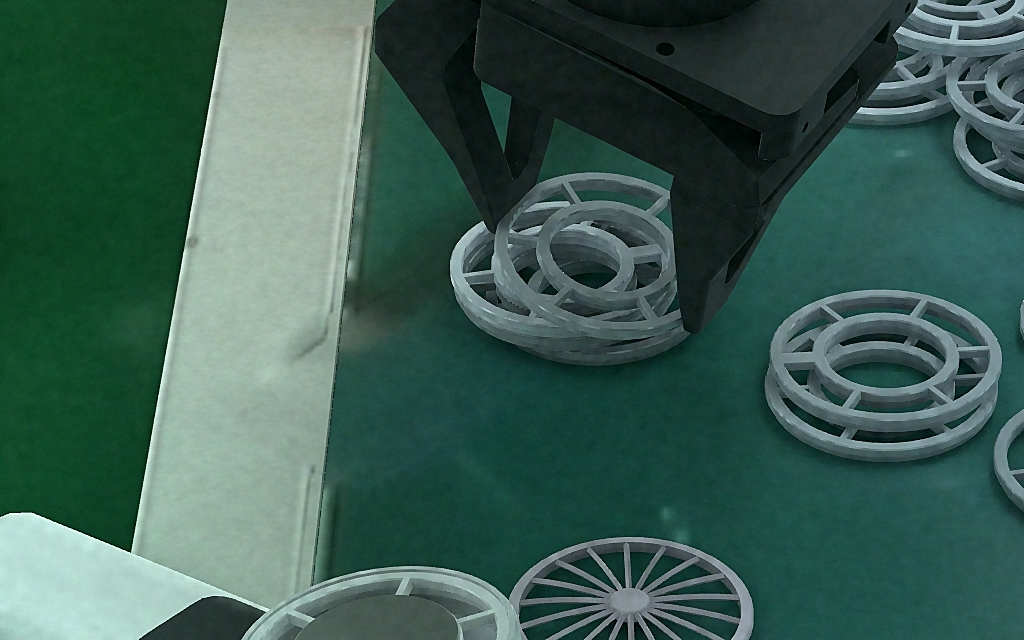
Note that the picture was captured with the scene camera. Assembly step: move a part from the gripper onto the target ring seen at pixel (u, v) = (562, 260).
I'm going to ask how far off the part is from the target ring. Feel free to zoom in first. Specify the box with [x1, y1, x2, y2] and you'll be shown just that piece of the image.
[310, 0, 890, 580]
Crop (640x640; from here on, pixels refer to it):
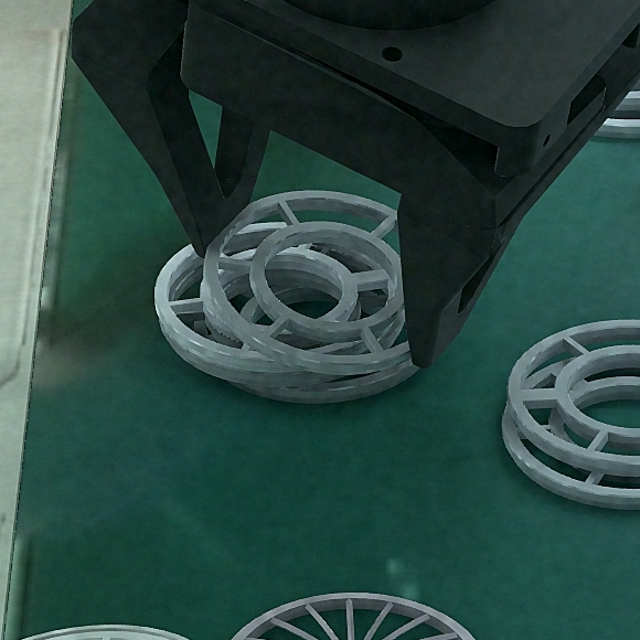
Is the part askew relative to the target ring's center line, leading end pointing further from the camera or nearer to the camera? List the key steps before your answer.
Leading end at (327, 290)
10 mm back along its center line: (333, 255)
If it were straight, that would be at (327, 249)
The difference has a component of 4.7 px nearer to the camera
At about 2.61 px/mm, that's 4.7 / 2.61 = 1.8 mm
Its top leans asin(1.8 / 10) = 10° that way, so its leading end points further from the camera
So: Further
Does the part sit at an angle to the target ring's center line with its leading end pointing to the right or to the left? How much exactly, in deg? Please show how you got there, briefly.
Leading end at (327, 290)
10 mm back along its center line: (333, 255)
If it were straight, that would be at (327, 249)
The difference has a component of 6.7 px to the right
At about 4.84 px/mm, that's 6.7 / 4.84 = 1.4 mm
Its top leans asin(1.4 / 10) = 8° that way, so its leading end points to the left
So: 8° left
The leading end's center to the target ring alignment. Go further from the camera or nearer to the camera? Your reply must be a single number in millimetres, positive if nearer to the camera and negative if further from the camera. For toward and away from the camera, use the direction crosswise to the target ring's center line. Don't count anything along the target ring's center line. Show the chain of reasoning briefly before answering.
Leading end at (327, 290), target ring at (278, 287)
Gap along the axis ≈ 7.7 mm
Pushed straight on, it lands at (328, 321)
Its miss has a component of 34.5 px nearer to the camera
Scale that way ≈ 2.61 px/mm
Offset = 34.5 / 2.61 = 13.2 mm
So: -13.2
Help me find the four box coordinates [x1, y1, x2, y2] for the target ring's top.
[153, 221, 403, 357]
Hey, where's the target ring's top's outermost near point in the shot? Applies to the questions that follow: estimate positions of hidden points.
(278, 357)
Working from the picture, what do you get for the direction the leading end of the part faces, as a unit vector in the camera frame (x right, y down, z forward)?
[-0.11, 0.71, 0.69]
